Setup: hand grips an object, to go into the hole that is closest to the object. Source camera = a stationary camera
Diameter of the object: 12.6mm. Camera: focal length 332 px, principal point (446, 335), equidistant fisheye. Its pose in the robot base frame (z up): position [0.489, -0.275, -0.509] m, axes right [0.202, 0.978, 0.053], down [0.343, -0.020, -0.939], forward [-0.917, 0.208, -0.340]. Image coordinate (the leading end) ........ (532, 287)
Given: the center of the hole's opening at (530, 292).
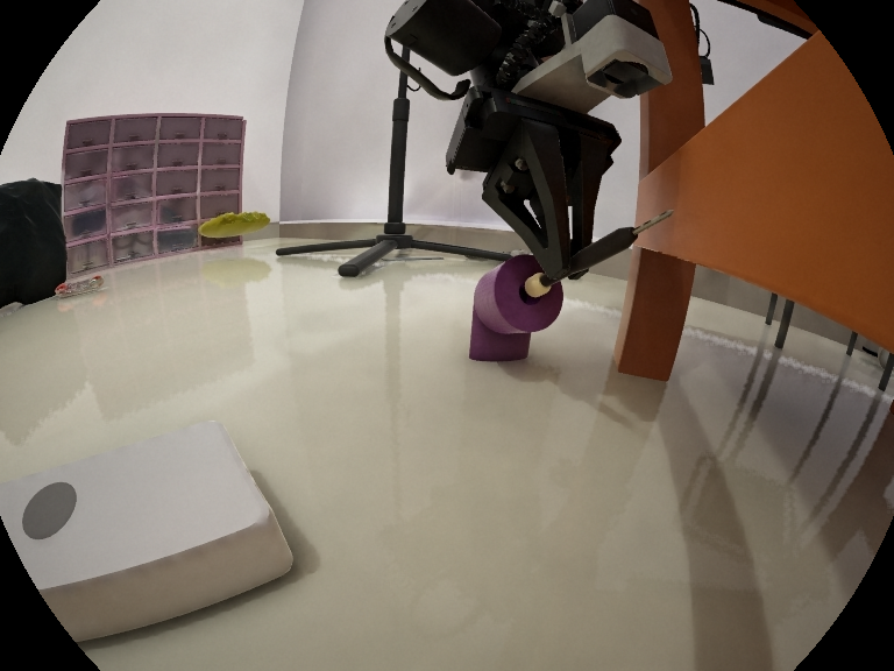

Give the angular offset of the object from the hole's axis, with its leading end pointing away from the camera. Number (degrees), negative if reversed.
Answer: -4

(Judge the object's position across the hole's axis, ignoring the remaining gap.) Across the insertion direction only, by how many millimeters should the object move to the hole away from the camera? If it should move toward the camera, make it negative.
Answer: -2.3 mm

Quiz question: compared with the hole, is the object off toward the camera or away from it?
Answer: Away from it

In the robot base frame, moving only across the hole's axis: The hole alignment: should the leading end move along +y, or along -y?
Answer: -y

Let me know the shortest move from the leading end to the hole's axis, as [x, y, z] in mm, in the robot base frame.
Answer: [1.0, -1.5, -2.6]

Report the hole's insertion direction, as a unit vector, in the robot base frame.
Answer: [-0.93, 0.00, -0.36]

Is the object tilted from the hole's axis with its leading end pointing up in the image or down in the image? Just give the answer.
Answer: Down

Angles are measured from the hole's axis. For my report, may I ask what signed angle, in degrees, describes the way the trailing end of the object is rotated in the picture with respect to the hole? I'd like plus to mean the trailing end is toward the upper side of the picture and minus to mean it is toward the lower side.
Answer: +5°

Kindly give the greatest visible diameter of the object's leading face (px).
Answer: 20

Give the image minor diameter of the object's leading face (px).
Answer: 17

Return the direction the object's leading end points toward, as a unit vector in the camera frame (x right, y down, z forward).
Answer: [-0.24, 0.13, 0.96]

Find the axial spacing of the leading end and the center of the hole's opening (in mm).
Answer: 0.5

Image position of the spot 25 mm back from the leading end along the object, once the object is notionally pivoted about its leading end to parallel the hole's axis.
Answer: (552, 281)

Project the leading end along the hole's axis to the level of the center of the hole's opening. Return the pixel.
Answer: (532, 288)
